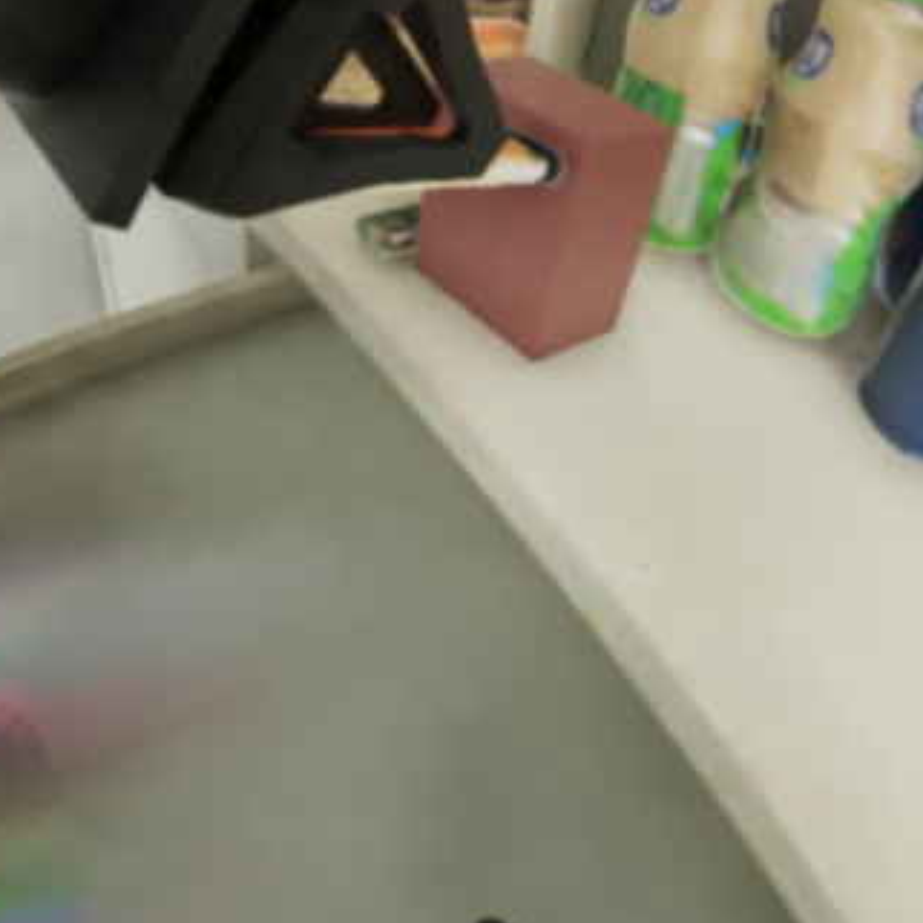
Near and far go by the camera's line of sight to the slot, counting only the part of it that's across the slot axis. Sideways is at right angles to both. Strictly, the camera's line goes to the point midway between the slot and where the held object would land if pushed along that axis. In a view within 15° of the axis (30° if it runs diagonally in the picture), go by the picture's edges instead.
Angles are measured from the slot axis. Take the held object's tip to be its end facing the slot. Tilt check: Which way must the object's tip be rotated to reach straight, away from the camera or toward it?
The tip must be rotated 4° toward the camera.

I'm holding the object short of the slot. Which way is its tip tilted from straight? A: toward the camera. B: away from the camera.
B

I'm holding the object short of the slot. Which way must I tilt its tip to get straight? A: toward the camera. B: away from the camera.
A

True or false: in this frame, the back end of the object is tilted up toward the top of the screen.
True

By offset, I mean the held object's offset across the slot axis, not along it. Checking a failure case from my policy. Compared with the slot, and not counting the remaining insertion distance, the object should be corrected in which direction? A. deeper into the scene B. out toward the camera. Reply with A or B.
A

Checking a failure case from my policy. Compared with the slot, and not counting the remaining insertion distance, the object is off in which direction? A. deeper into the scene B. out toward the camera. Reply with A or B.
B
